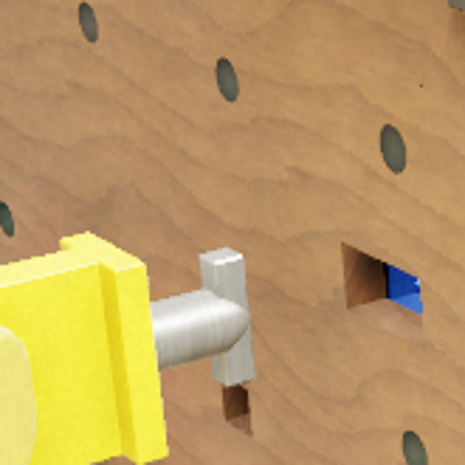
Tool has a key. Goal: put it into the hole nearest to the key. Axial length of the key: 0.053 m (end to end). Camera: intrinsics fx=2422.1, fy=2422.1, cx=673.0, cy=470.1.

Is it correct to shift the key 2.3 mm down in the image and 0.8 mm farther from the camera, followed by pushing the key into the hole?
Yes. It's already straight, so go ahead.
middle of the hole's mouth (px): (382, 294)
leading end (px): (242, 313)
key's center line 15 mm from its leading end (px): (128, 344)
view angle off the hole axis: 61°
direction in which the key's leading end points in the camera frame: [0.79, -0.27, 0.55]
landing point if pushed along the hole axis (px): (380, 275)
